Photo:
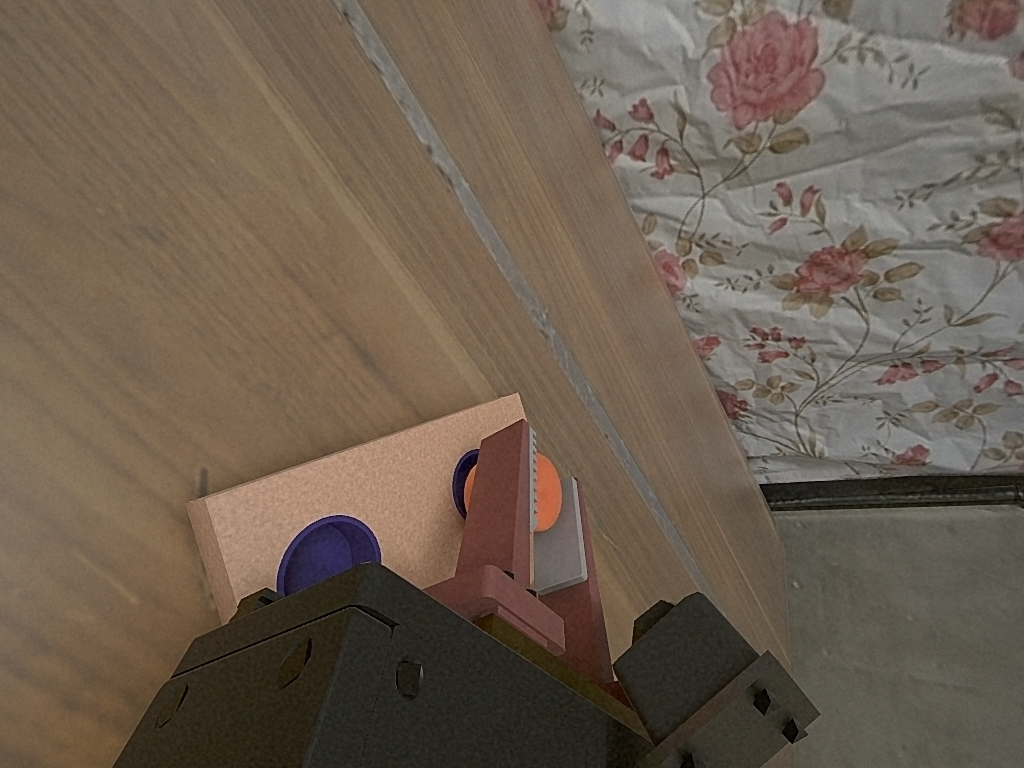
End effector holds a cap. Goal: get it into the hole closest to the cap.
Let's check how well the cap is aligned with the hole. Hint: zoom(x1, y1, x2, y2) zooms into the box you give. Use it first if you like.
zoom(370, 400, 560, 590)
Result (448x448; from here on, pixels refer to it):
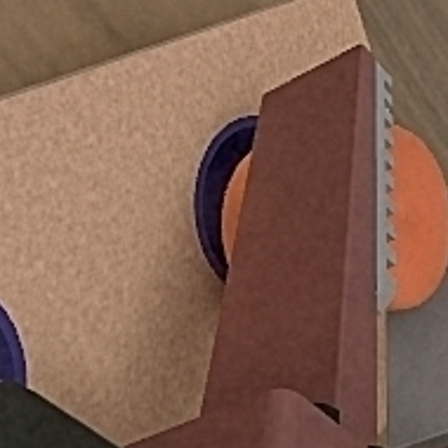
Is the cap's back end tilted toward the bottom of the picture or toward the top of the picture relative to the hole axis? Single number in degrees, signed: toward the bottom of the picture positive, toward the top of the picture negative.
-1
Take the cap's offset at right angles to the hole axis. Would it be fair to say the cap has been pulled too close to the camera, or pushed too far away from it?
pulled
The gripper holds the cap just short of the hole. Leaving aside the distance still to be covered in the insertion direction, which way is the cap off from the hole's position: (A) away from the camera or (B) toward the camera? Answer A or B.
B
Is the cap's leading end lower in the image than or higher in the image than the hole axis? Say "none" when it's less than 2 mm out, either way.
Lower
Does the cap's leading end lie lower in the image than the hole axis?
Yes
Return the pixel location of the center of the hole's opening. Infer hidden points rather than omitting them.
[262, 205]
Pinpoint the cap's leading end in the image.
[282, 227]
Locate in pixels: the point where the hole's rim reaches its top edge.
[256, 125]
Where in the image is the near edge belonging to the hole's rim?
[202, 210]
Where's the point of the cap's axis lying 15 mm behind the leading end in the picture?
[353, 219]
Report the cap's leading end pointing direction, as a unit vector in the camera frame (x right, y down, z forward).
[-0.76, 0.25, 0.60]
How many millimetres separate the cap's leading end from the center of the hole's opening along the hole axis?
11.0 mm
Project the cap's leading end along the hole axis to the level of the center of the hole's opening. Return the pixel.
[235, 232]
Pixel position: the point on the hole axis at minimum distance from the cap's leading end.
[308, 200]
